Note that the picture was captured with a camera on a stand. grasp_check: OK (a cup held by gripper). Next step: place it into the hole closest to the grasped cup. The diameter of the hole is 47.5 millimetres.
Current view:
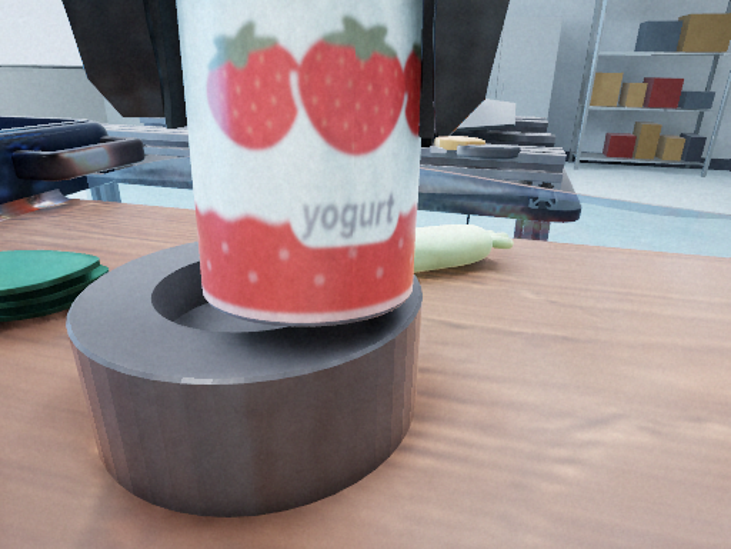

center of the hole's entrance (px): (256, 283)
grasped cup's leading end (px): (310, 286)
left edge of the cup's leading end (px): (204, 291)
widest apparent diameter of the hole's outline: 203 px
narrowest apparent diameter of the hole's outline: 80 px
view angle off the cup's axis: 71°
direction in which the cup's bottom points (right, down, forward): [-0.02, 0.95, 0.30]
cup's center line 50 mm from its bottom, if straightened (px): (301, 31)
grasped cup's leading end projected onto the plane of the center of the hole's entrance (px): (310, 305)
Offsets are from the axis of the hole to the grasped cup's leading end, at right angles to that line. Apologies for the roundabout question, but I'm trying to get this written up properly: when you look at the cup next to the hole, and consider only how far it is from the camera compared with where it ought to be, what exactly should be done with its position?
Move it farther from the camera
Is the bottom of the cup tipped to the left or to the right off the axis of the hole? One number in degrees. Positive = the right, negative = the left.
-1
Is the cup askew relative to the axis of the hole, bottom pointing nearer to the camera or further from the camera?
nearer
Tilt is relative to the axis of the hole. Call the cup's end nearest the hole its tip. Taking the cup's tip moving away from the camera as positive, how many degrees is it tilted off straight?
-5°
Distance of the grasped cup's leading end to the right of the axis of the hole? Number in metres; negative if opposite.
0.012
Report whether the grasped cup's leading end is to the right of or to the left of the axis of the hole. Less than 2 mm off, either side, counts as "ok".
right
